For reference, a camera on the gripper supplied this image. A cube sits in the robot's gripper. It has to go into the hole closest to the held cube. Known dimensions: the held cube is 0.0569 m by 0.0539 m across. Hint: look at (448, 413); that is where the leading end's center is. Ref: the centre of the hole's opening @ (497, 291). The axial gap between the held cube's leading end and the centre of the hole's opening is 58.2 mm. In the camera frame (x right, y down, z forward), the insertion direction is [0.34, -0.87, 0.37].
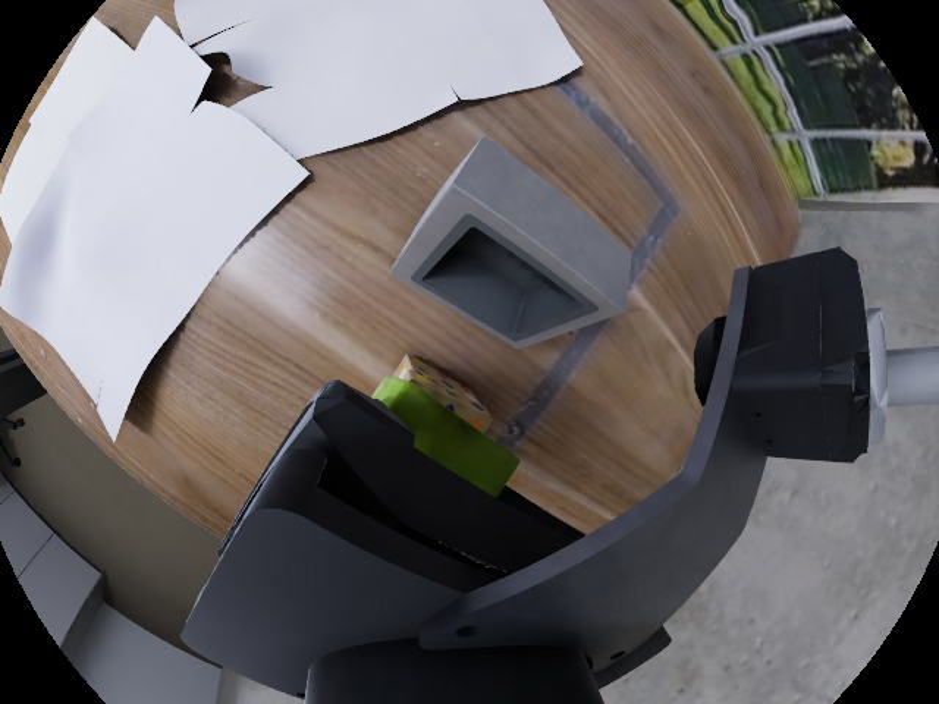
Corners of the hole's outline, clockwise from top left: (472, 225), (585, 306), (512, 336), (420, 280)
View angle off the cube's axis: 86.5°
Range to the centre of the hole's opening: 16.3 cm
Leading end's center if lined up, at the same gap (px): (452, 407)
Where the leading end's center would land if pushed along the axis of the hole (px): (489, 305)
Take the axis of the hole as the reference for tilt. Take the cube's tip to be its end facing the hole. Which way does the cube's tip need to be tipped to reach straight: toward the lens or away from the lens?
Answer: Away from the lens, by 7.3°.
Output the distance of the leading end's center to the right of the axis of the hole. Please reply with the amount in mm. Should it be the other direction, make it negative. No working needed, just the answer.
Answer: -1
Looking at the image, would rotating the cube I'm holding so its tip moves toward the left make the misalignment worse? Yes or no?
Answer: No
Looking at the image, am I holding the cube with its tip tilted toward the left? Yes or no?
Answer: No
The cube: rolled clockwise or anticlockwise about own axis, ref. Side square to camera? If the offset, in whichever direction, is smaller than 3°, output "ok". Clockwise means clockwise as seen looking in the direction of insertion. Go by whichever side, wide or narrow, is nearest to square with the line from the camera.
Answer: Clockwise
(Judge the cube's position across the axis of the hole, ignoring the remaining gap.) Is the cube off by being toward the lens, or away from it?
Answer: Away from the lens, 15 mm.
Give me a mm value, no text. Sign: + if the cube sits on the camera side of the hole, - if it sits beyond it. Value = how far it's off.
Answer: -15
